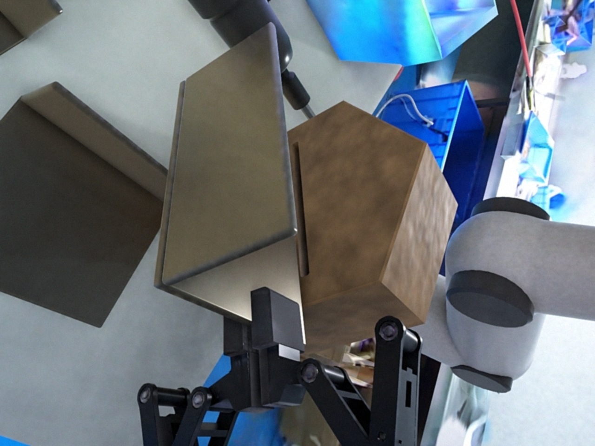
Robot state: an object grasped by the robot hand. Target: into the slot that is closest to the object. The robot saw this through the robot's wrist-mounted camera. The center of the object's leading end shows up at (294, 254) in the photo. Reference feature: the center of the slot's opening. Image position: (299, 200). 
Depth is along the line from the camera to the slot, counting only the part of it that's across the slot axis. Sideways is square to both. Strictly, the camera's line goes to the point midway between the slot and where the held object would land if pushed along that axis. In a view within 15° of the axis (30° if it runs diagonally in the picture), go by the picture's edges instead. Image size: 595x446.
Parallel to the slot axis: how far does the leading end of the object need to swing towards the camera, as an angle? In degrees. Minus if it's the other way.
3
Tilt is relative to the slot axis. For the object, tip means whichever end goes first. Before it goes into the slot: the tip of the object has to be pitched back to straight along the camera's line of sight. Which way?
Toward the lens
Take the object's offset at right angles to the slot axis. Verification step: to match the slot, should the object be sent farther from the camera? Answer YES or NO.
YES
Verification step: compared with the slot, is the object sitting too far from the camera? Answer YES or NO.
NO
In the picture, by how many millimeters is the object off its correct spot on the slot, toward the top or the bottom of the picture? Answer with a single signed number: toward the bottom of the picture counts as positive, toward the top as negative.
+19.6 mm
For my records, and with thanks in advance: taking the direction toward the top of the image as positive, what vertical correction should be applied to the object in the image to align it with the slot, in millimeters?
+19.6 mm
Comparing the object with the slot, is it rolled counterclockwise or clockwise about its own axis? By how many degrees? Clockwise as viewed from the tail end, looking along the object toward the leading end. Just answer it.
0 degrees
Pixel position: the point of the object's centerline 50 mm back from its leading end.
(216, 196)
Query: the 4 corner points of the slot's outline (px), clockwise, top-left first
(291, 144), (298, 141), (309, 274), (300, 277)
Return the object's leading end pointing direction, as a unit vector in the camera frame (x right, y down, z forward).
[0.52, 0.45, 0.73]
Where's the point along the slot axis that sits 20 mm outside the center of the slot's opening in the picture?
(274, 177)
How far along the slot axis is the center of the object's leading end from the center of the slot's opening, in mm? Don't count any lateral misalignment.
2.0 mm
